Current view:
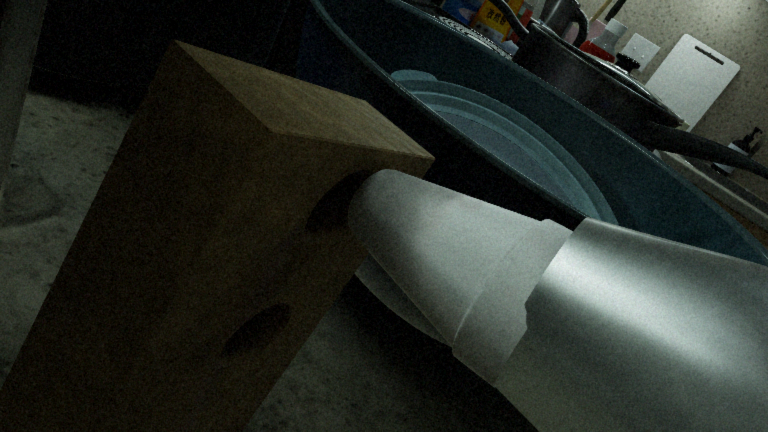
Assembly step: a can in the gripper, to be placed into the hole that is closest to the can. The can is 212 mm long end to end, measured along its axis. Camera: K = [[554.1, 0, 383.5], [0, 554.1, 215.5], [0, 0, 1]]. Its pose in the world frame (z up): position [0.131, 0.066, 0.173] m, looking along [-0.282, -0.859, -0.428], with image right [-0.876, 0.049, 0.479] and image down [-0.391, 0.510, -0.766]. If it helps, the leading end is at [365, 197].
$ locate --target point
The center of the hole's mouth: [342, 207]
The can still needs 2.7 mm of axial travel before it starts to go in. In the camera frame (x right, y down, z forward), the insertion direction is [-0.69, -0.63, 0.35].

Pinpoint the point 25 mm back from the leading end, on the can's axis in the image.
[453, 252]
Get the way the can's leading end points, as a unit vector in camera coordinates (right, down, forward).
[-0.78, -0.49, 0.40]
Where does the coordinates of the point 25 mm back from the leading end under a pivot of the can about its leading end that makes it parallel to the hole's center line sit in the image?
[443, 268]
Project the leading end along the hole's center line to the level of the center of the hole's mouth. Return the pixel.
[358, 190]
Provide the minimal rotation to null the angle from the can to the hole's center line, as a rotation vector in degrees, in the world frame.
[-6, -7, -1]
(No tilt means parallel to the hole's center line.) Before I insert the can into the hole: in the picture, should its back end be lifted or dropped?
Dropped
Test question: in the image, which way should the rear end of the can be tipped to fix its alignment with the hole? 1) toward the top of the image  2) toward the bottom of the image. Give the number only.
2
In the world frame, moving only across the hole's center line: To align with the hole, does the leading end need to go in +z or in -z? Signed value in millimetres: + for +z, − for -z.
-4.9
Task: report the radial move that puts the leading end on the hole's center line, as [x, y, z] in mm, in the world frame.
[1.6, 1.9, -4.9]
